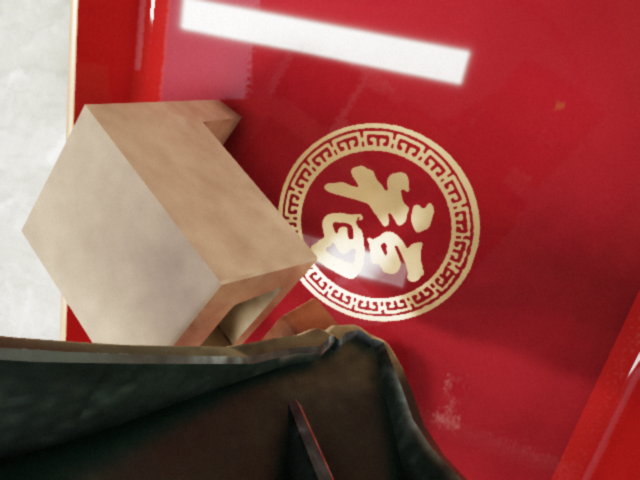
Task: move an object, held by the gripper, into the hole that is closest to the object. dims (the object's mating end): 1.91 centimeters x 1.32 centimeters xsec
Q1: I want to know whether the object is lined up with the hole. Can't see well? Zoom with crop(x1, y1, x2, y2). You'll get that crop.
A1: crop(110, 160, 380, 430)
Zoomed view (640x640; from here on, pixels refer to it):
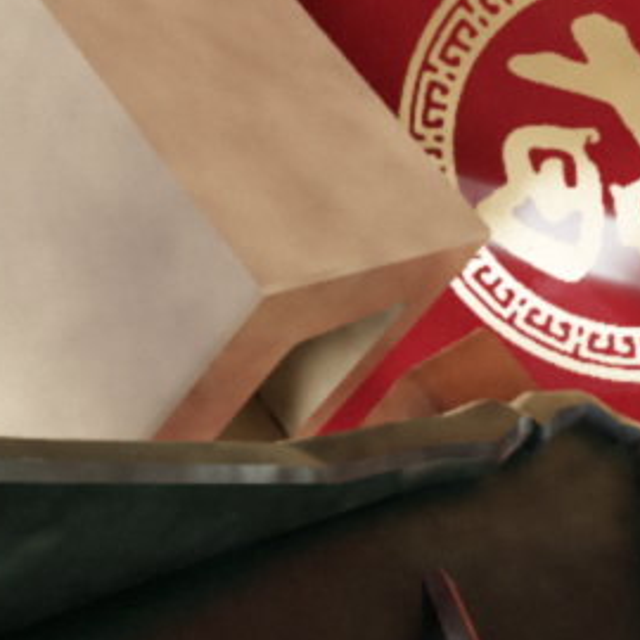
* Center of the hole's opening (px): (295, 391)
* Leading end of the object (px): (393, 396)
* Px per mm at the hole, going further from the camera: 3.0
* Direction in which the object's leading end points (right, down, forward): [-0.62, -0.70, 0.35]
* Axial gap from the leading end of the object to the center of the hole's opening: 4.0 mm
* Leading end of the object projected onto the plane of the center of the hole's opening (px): (368, 364)

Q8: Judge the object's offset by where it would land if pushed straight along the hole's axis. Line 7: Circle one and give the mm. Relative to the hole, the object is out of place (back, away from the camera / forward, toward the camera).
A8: Back, away from the camera, 8.3 mm

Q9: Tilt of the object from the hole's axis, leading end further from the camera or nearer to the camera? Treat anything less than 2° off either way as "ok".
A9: Further

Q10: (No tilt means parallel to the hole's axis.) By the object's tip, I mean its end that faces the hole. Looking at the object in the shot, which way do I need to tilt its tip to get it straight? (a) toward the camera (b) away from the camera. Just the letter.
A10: a
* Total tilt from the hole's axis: 4°
